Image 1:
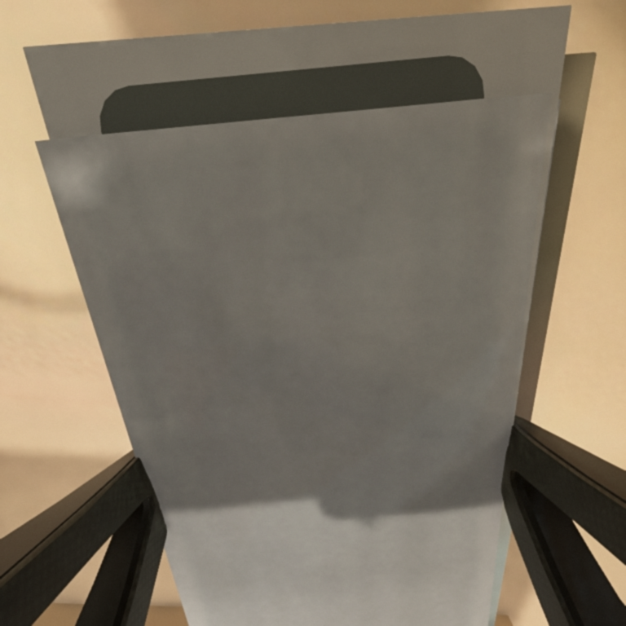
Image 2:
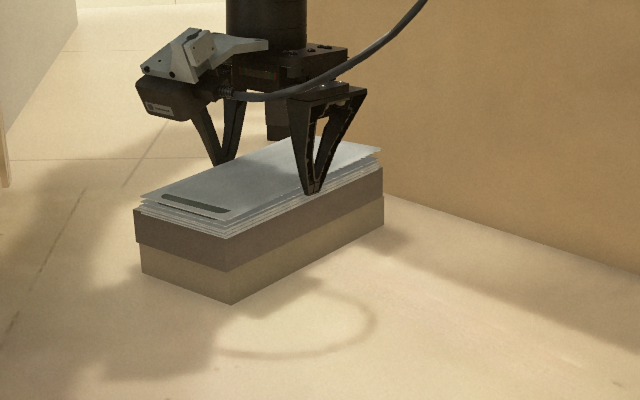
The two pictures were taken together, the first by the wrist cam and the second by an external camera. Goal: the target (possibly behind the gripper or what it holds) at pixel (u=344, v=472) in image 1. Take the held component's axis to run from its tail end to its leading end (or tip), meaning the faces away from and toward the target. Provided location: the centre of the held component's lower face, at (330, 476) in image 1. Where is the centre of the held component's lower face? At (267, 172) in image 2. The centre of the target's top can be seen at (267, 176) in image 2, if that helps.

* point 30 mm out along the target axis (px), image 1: (360, 597)
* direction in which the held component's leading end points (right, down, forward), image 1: [-0.03, -0.37, 0.93]
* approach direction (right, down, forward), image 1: [-0.03, -0.39, 0.92]
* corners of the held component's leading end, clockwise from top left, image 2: (139, 197), (299, 134), (380, 150), (225, 221)
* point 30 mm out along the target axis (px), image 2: (266, 138)
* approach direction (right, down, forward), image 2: [0.02, 0.94, 0.34]
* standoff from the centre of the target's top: 5.1 mm
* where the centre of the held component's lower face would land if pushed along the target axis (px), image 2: (267, 178)
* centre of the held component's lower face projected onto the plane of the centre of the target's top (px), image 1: (328, 460)

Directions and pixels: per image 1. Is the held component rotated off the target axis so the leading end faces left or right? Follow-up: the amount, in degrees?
left, 0.3°

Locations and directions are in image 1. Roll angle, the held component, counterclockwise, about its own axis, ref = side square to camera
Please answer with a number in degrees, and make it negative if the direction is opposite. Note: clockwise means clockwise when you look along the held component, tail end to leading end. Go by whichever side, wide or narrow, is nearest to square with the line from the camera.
-1.1

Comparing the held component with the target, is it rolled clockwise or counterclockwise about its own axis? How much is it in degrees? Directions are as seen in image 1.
clockwise, 0.4°

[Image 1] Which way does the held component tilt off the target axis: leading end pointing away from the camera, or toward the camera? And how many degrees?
away, 1.2°

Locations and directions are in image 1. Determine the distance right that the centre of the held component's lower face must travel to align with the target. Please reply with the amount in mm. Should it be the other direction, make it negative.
3.4

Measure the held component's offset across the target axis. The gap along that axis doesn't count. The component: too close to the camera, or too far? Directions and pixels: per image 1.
Too close

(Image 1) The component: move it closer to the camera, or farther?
Farther
